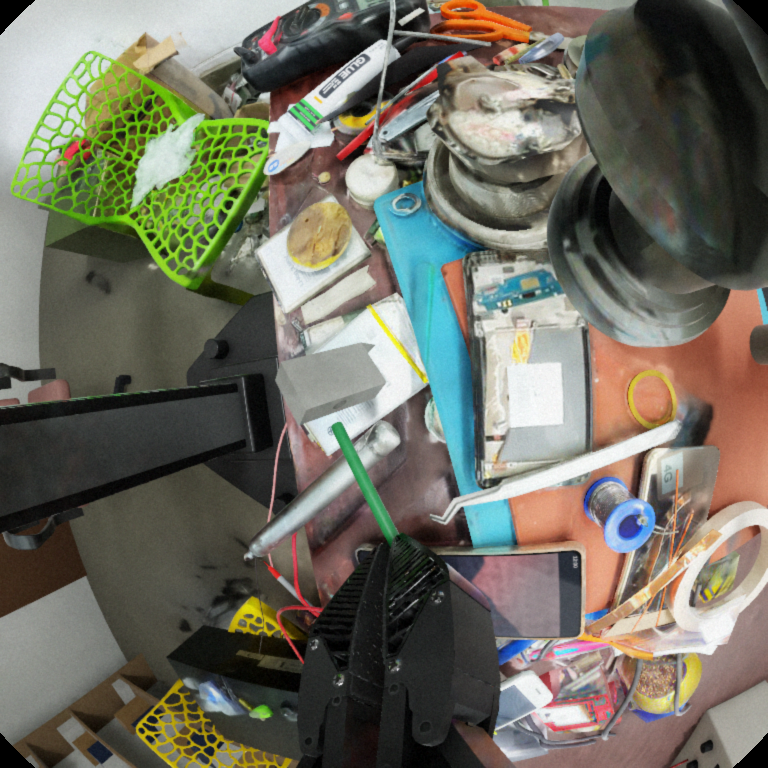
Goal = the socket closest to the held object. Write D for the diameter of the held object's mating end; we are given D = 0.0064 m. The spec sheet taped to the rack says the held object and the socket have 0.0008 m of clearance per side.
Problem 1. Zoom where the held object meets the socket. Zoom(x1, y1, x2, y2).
zoom(280, 370, 380, 470)
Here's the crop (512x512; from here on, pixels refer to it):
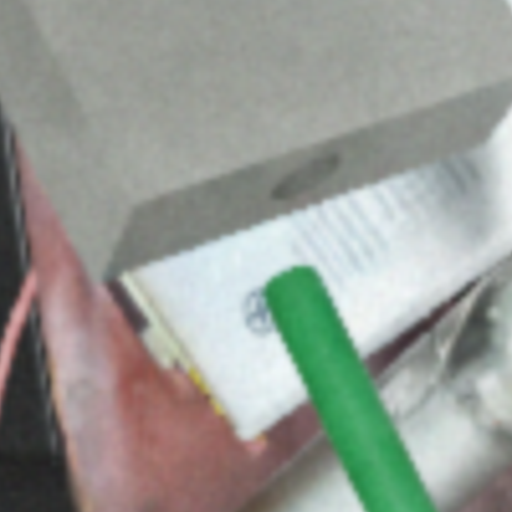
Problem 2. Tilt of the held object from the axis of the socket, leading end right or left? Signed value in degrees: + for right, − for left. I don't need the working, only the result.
4
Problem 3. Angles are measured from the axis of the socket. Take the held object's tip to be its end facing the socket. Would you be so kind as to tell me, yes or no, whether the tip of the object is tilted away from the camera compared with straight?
Yes
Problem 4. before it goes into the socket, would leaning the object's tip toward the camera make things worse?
no
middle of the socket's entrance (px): (306, 177)
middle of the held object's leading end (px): (288, 280)
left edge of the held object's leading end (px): (260, 294)
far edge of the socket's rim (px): (312, 188)
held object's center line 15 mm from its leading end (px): (348, 403)
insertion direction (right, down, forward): [-0.52, -0.80, 0.31]
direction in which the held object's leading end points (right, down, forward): [-0.45, -0.76, 0.47]
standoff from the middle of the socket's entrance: 9 mm
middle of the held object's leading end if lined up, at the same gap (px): (350, 252)
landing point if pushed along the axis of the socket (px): (244, 204)
